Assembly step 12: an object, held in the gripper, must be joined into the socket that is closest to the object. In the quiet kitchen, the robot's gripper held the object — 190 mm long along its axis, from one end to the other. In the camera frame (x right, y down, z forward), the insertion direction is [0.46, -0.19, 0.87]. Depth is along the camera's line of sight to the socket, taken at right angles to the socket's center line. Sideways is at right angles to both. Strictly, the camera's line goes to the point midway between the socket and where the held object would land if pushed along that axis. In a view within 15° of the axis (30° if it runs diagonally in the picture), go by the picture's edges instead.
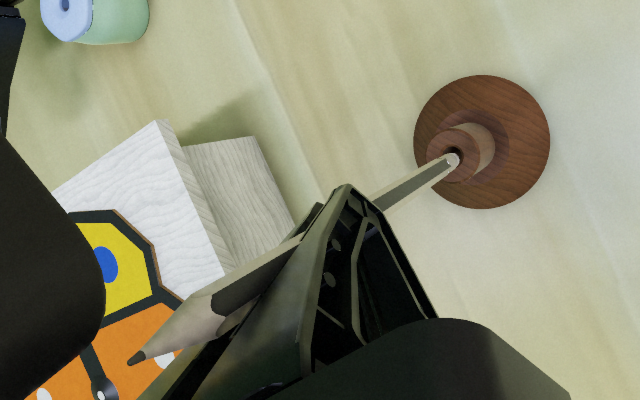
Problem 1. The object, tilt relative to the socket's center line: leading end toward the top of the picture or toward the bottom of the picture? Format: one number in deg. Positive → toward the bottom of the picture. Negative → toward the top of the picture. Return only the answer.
-1
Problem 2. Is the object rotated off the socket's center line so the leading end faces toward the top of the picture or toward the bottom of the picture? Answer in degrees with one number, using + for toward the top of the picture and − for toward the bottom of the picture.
1
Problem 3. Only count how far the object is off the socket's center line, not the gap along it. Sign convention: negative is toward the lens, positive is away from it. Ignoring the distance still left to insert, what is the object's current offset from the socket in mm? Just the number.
-4.5
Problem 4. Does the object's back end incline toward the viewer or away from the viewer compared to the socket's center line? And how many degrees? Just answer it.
toward, 1°
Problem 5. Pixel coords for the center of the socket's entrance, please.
(451, 156)
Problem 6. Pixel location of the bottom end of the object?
(452, 160)
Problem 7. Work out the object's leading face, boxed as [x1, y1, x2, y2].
[444, 152, 460, 167]
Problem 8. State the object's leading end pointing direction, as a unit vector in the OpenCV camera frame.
[0.43, -0.20, 0.88]
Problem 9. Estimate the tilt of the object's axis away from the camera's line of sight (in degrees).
15°
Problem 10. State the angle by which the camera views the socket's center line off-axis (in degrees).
16°
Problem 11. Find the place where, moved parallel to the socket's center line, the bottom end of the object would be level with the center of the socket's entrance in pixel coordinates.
(461, 155)
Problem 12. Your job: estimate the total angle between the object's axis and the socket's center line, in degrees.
2°
